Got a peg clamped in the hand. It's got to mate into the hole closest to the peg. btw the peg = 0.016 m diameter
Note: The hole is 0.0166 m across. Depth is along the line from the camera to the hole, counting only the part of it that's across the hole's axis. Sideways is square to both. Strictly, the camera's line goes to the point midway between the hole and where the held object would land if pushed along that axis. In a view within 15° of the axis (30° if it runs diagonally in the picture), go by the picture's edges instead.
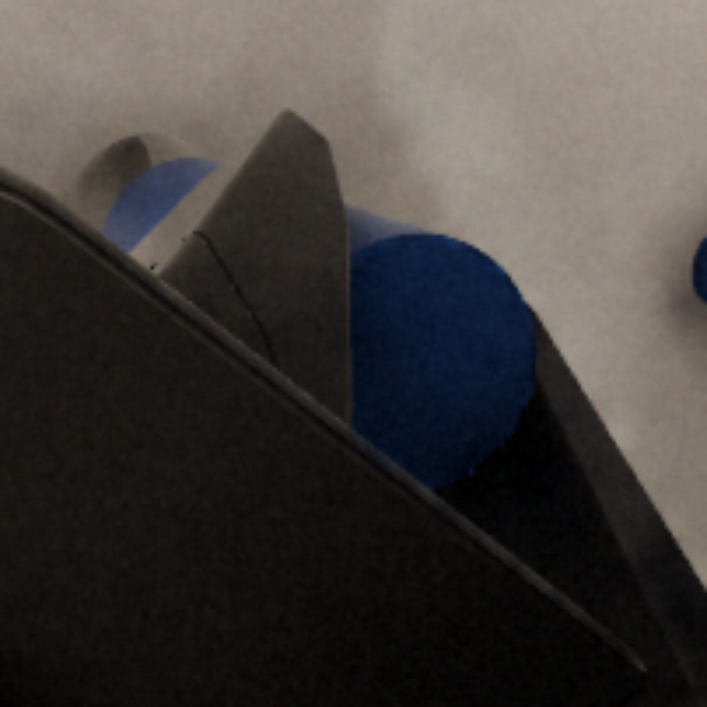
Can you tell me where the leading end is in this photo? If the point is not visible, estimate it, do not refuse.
(187, 248)
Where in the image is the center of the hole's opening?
(145, 225)
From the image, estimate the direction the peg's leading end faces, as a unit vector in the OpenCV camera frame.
[-0.21, -0.09, 0.97]
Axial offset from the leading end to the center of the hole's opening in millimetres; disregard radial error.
7.5 mm
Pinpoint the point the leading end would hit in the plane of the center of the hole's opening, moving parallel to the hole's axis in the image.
(146, 228)
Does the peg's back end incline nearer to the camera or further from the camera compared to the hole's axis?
Nearer
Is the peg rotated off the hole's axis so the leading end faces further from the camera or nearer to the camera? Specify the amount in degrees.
15° further
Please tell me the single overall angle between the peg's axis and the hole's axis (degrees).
15
